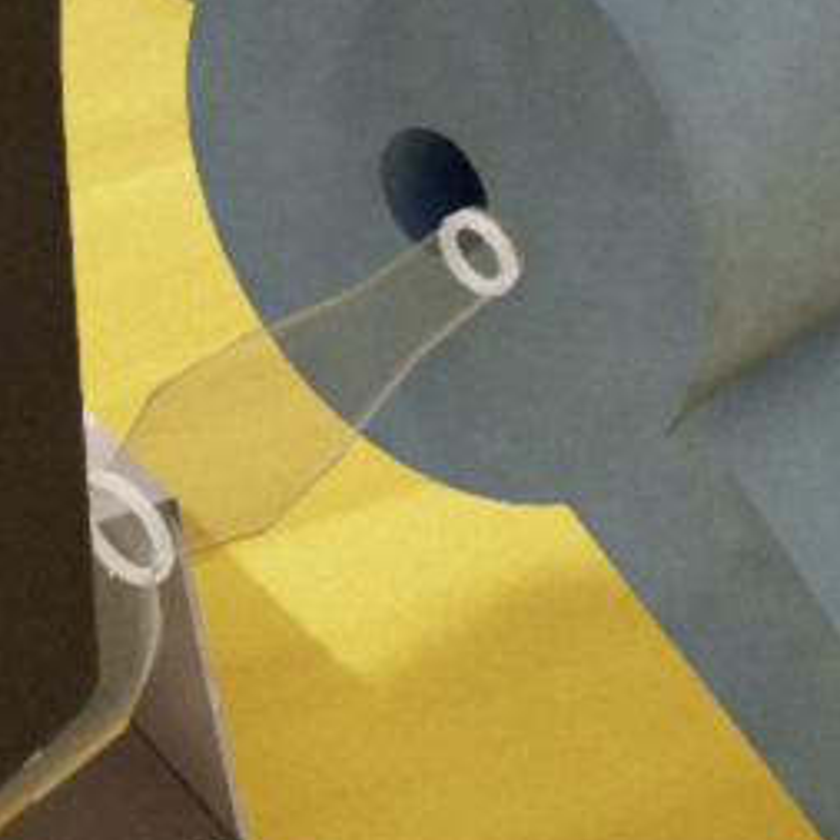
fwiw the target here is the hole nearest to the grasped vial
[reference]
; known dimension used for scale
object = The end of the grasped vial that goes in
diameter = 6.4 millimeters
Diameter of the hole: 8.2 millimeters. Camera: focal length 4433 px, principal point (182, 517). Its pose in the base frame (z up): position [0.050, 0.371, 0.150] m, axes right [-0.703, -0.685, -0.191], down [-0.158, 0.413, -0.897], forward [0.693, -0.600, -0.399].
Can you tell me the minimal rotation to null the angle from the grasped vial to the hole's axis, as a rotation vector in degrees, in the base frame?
[8, 0, 1]

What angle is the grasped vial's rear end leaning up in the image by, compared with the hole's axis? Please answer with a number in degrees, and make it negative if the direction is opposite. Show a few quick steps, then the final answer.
Leading end at (512, 226)
30 mm back along its center line: (148, 508)
If it were straight, that would be at (140, 443)
The difference has a component of 61.0 px down in the image
At about 19.28 px/mm, that's 61.0 / 19.28 = 3.2 mm
Its rear end leans asin(3.2 / 30) = 6° that way, so its leading end points up in the image
Answer: -6

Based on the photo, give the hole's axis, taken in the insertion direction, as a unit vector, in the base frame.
[0.00, -1.00, 0.00]

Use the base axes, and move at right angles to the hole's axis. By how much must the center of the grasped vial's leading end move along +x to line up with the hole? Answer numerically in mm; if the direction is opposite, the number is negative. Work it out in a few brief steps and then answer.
Move down in the image ≈ -3.8 mm, along [-0.47, 0.00, -0.88]
Move farther from the camera ≈ 8.1 mm, along [0.88, 0.00, -0.47]
x: -3.8 × -0.47 + 8.1 × 0.88 = 8.9 mm
Answer: 8.9

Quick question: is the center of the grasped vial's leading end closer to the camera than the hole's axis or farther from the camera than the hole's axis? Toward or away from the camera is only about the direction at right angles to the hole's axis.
Closer

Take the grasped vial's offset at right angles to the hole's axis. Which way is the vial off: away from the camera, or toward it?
toward

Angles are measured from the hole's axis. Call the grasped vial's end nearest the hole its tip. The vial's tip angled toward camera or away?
toward

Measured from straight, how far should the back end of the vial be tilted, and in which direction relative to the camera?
5°, toward the camera

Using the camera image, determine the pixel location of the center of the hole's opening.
(433, 193)

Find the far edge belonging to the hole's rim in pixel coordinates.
(392, 217)

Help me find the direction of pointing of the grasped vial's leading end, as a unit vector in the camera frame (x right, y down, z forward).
[0.67, -0.52, 0.52]

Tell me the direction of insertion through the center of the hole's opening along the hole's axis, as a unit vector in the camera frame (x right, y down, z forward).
[0.69, -0.41, 0.60]

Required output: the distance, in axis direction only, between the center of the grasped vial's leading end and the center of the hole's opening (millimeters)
3.4

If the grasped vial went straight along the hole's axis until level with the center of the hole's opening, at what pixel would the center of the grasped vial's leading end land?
(551, 204)

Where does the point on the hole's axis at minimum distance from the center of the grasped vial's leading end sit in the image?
(394, 215)
